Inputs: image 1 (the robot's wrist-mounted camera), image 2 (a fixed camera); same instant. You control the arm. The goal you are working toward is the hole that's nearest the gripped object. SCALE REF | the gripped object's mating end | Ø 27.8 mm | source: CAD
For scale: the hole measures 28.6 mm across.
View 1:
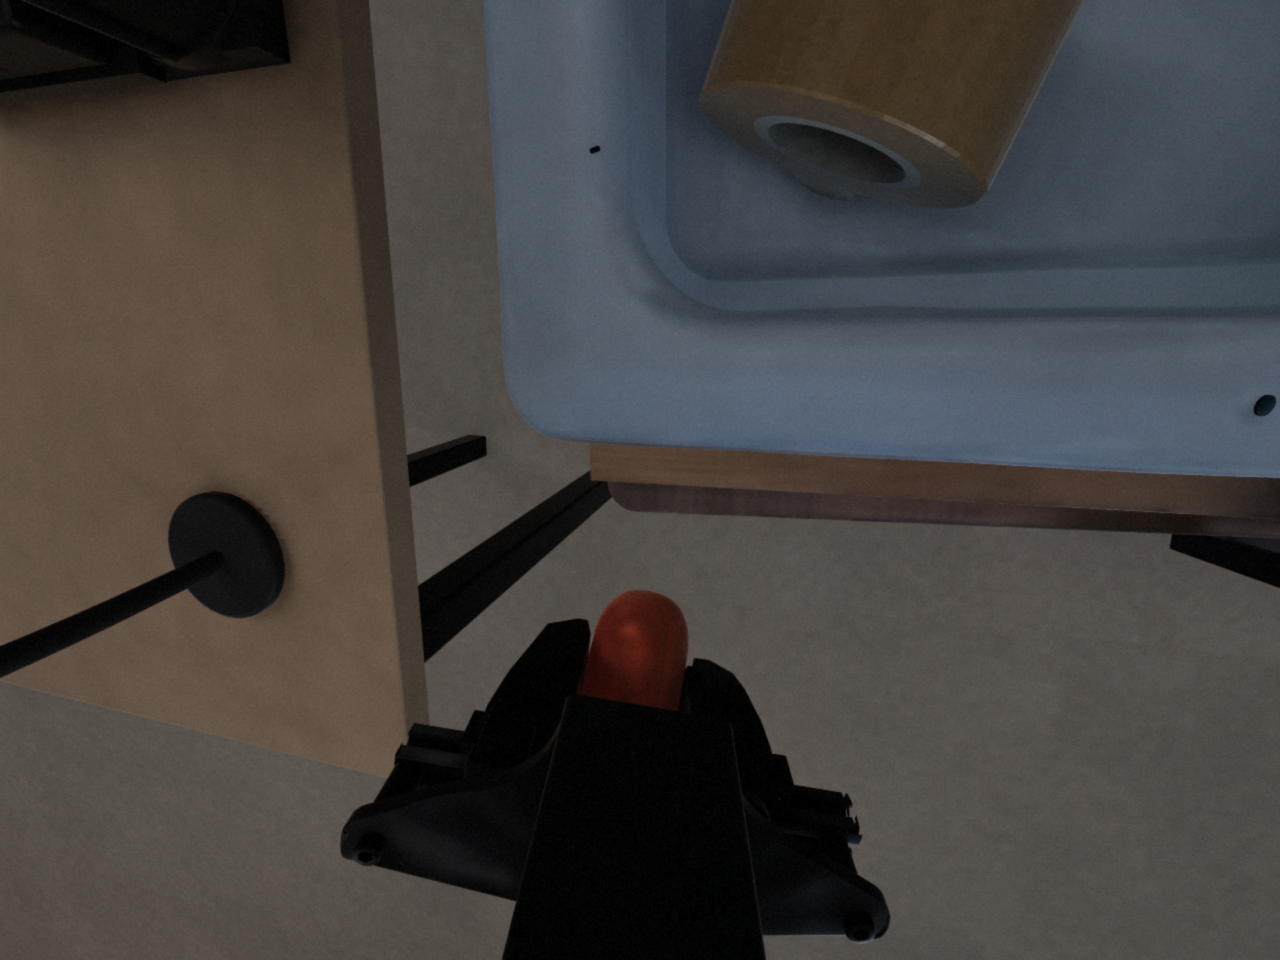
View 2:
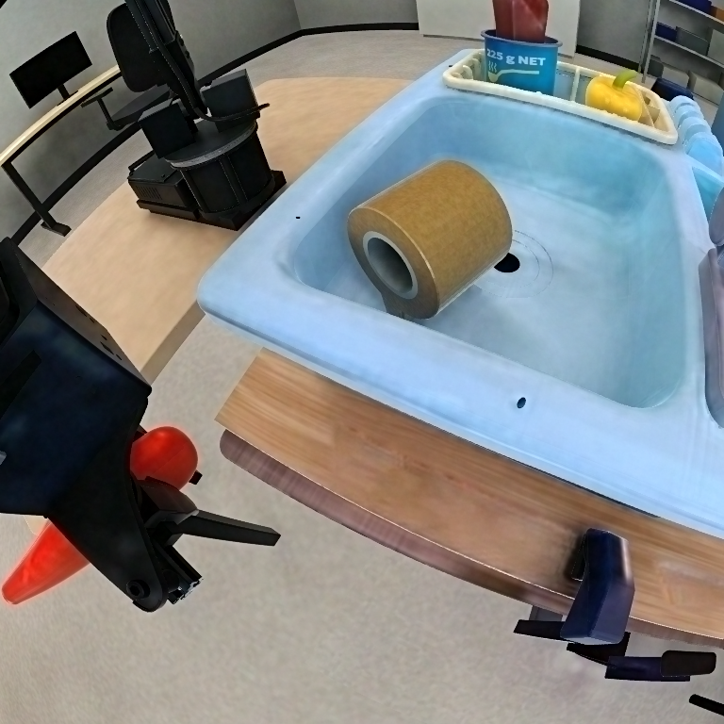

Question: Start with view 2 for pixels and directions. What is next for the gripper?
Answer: Tilt the gripped object's tail end 25° farther from the camera, pivoting on its leading end. Move the gripped object 5.8 mm up in the image and 10.9 mm closer to the camera. Then guide it straight in.

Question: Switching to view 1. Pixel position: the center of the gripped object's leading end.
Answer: (650, 591)

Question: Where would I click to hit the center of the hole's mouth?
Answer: (835, 154)

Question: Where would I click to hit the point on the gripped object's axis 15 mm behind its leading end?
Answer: (640, 644)

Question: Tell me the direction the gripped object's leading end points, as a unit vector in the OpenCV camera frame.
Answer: [0.18, -0.98, 0.07]

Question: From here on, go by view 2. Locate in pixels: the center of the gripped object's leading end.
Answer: (189, 439)

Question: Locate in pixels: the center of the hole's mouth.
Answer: (389, 265)

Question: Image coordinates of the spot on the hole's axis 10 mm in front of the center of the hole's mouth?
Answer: (371, 278)

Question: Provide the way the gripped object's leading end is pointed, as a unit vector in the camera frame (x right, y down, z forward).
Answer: [0.59, -0.53, 0.61]

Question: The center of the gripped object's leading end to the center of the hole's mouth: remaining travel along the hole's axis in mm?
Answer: 112.9 mm

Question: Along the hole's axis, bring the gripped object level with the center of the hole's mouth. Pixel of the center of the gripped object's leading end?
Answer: (389, 282)

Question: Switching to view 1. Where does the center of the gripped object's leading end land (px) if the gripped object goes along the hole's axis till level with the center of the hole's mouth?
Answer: (825, 167)

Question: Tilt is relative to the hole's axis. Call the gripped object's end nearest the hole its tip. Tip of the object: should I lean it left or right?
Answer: Right.
